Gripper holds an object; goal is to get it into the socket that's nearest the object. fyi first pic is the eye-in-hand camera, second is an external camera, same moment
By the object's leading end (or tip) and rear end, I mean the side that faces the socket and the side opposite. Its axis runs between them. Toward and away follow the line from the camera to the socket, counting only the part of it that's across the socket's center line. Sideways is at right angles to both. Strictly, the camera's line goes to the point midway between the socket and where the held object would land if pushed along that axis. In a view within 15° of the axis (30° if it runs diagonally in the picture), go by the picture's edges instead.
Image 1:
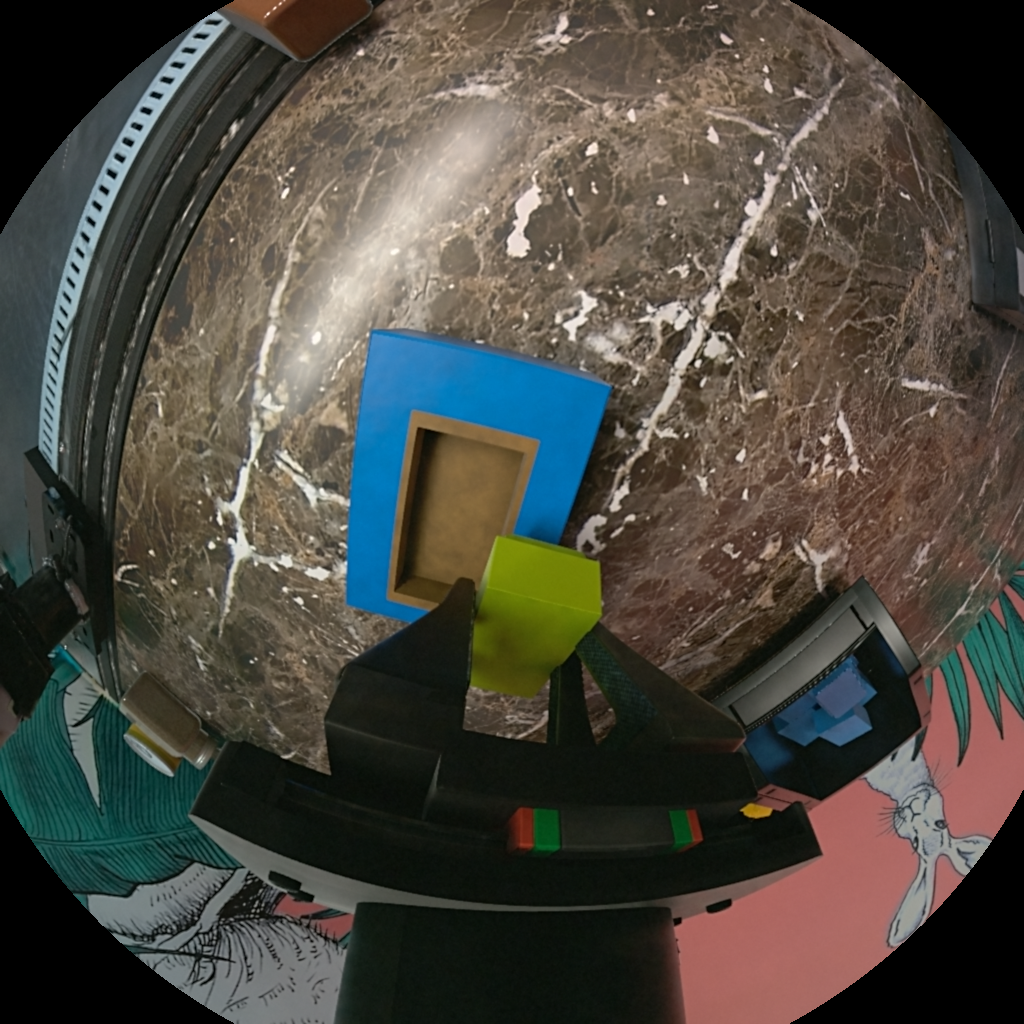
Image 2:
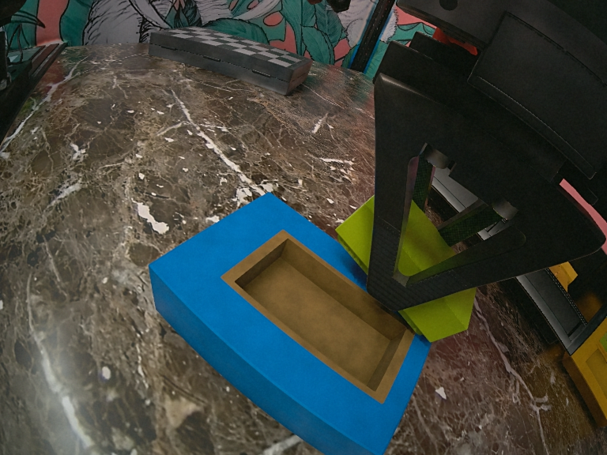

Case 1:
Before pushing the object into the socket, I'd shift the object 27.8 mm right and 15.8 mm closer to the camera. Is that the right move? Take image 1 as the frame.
Not yet. That move goes the wrong way. Tilt the object's rear end 2° right and 16° closer to the camera, pivoting on its leading end. Shift the object 27.8 mm left and 15.8 mm closer to the camera. Then guide it straight in.
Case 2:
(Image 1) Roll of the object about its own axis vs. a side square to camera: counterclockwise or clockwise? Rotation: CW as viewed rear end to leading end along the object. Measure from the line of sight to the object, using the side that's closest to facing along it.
clockwise
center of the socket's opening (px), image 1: (452, 530)
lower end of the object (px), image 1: (521, 596)
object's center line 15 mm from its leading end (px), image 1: (517, 633)
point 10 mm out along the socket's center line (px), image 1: (446, 545)
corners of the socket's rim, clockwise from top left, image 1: (417, 426), (527, 453), (482, 613), (393, 592)
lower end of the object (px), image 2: (391, 273)
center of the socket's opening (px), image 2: (327, 308)
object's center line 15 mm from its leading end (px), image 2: (415, 259)
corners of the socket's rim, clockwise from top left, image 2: (233, 281), (287, 238), (407, 327), (375, 392)
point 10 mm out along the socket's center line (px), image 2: (337, 295)
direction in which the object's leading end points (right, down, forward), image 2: [-0.50, 0.50, 0.71]
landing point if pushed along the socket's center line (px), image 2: (379, 286)
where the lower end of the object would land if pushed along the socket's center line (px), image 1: (522, 579)
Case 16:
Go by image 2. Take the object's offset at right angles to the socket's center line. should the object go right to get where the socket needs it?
no
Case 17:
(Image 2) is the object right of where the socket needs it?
yes
